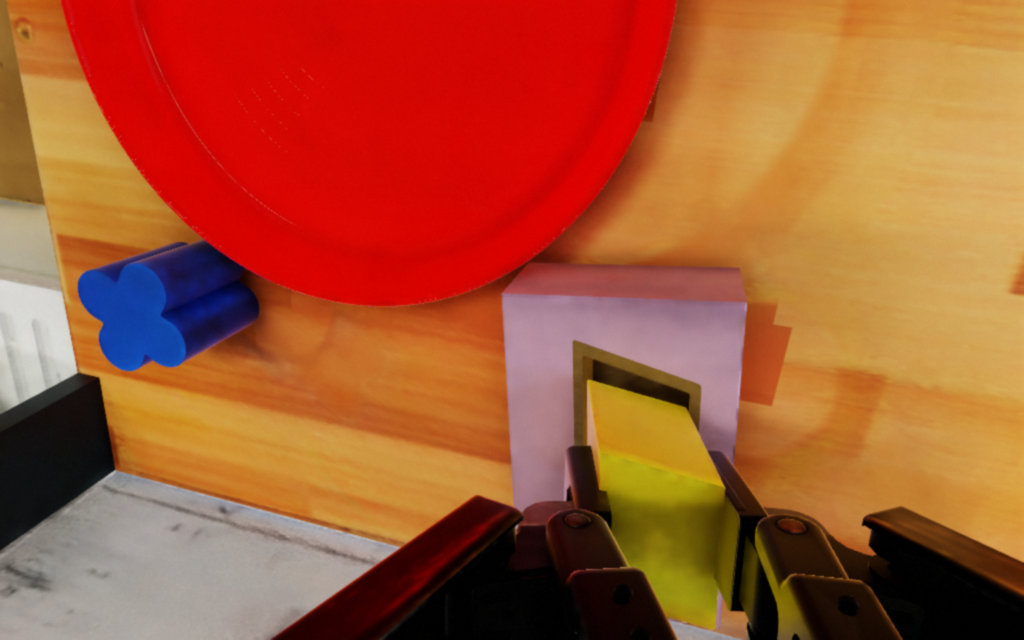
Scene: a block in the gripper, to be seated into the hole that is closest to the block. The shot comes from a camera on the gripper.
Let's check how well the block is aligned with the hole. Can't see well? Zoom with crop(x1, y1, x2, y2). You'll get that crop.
crop(510, 280, 790, 560)
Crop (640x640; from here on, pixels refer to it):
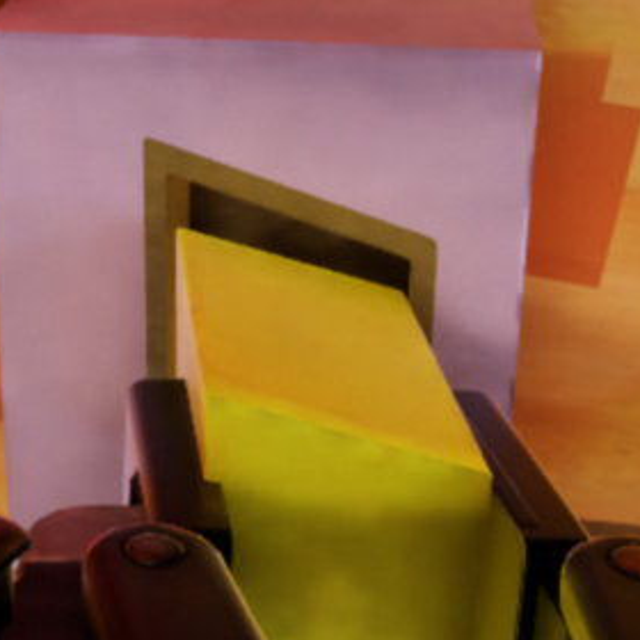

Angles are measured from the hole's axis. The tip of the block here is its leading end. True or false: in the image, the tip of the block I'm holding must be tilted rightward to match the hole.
True

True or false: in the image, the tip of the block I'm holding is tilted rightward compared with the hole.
False

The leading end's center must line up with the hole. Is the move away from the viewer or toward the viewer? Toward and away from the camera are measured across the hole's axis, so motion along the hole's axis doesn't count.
toward

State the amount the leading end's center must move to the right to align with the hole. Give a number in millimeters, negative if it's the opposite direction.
-1.1

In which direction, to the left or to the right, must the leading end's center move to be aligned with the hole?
left

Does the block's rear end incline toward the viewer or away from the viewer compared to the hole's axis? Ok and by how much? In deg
toward, 4 degrees

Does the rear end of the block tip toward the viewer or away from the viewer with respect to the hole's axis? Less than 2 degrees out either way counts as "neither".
toward
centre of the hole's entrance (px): (284, 362)
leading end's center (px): (287, 400)
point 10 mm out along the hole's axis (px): (277, 405)
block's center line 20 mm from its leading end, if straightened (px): (271, 497)
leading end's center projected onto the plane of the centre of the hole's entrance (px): (289, 383)
